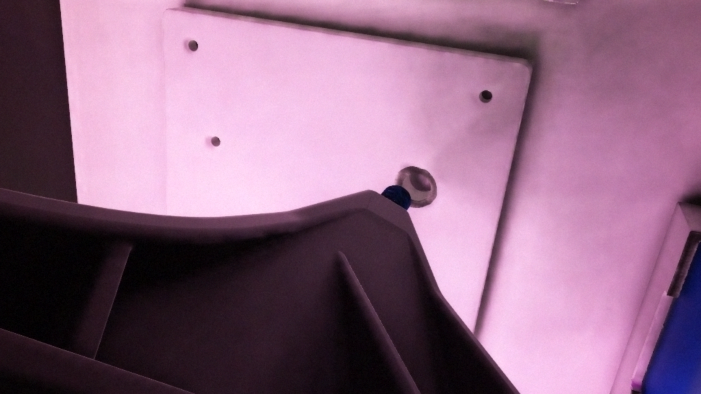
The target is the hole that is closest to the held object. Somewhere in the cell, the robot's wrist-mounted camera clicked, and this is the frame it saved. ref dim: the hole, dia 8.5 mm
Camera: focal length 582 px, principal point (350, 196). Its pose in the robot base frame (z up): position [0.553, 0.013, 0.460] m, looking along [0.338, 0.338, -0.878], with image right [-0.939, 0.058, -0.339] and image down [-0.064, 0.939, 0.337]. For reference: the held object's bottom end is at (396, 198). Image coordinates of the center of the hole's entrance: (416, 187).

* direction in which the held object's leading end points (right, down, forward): [0.35, -0.35, 0.87]
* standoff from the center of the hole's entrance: 19 mm
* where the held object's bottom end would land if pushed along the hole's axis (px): (414, 176)
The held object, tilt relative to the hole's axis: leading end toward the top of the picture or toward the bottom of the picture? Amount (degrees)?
up, 1.1 deg
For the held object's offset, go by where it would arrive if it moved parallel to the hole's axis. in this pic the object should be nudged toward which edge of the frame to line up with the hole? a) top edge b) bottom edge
b
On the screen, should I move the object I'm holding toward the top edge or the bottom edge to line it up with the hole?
bottom
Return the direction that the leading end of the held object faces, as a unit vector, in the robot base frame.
[-0.01, -0.02, -1.00]
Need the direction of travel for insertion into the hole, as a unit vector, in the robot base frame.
[0.00, 0.00, -1.00]
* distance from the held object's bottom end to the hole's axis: 3 mm
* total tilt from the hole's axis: 1.3 deg
